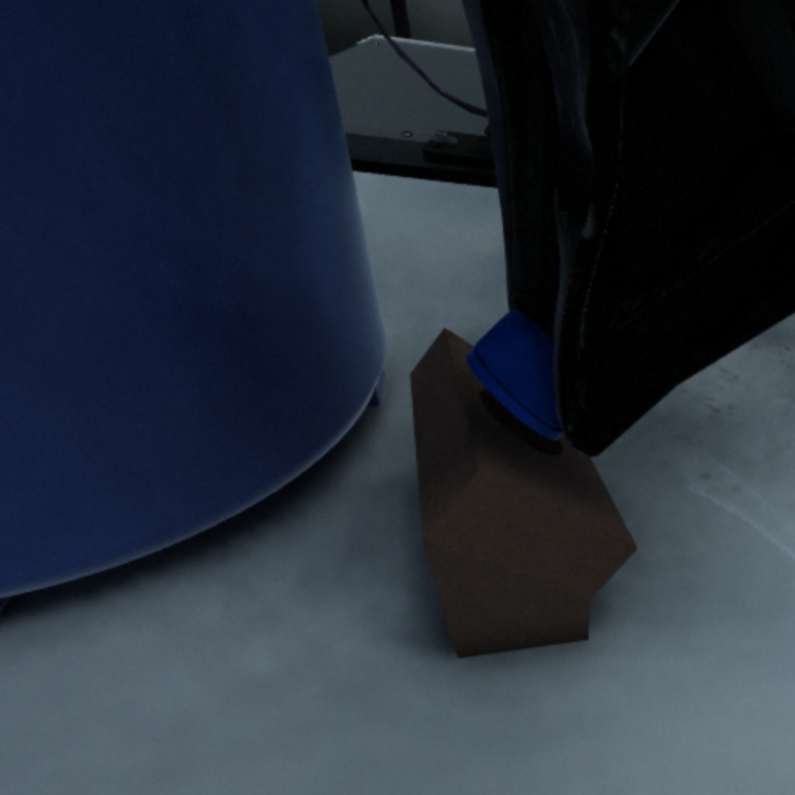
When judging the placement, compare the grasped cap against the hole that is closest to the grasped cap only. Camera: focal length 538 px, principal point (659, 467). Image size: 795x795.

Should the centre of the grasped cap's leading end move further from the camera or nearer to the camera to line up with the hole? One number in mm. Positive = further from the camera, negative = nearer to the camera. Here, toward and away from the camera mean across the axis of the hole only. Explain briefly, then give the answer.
Leading end at (514, 397), hole at (522, 421)
Gap along the axis ≈ 12.3 mm
Pushed straight in, it lands at (484, 434)
Its miss has a component of 32.6 px nearer to the camera
Scale that way ≈ 1.17 px/mm
Offset = 32.6 / 1.17 = 27.9 mm
Answer: 27.9

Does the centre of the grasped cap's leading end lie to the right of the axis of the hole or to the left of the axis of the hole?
Left

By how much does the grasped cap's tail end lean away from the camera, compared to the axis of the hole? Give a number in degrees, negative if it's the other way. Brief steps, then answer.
If it were straight, the grasped cap would be seen about 74° from end-on
It's seen about 78° from end-on
Its tail end leans 78 - 74 = 4° further from the camera, so its leading end points nearer to the camera
Answer: 4

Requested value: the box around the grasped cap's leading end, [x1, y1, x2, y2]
[466, 353, 558, 440]

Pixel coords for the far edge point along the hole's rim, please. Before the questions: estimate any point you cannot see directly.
(530, 410)

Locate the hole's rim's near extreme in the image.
(513, 434)

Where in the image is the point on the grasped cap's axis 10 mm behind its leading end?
(542, 368)

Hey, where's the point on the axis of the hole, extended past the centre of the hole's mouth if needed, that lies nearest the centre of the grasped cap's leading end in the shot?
(547, 390)

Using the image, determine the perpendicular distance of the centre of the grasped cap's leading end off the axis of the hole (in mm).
28.5 mm
